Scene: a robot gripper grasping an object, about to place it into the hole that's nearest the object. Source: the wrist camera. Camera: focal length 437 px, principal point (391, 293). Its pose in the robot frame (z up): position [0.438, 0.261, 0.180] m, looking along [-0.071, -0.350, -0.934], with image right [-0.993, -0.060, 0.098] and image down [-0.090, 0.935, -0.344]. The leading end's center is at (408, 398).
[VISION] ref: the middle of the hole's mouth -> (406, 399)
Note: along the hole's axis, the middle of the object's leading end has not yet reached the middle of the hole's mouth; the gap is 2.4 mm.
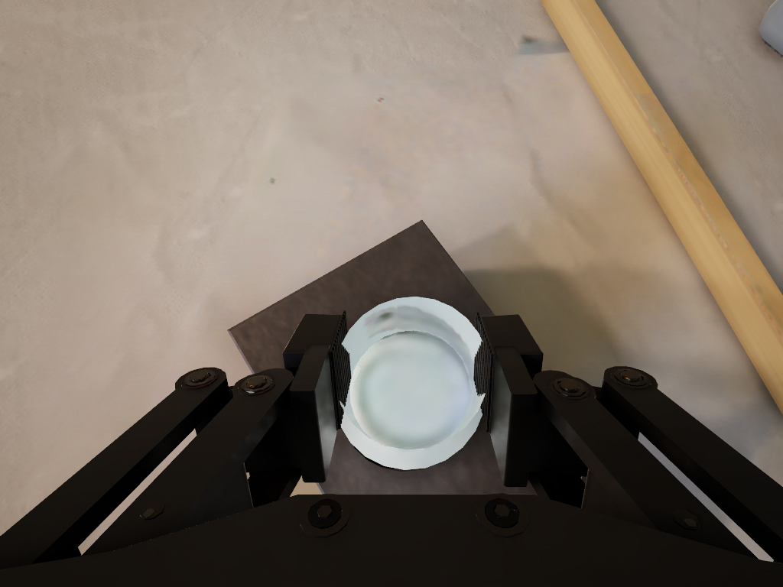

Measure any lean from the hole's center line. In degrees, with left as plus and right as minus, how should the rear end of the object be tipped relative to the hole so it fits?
-8°

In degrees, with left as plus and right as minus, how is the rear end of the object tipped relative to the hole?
+8°

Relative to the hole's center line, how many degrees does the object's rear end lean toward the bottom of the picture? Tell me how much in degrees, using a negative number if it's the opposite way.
0

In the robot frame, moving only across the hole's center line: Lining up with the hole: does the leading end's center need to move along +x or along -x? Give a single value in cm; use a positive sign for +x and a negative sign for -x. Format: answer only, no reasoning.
+0.03

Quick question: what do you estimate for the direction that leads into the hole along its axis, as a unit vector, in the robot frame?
[0.00, 0.00, -1.00]

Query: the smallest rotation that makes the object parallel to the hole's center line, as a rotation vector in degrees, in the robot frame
[1, -8, 0]
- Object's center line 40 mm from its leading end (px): (409, 376)
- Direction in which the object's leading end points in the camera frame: [0.04, 0.34, 0.94]
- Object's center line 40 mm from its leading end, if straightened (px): (435, 375)
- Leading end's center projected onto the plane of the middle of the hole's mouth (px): (407, 399)
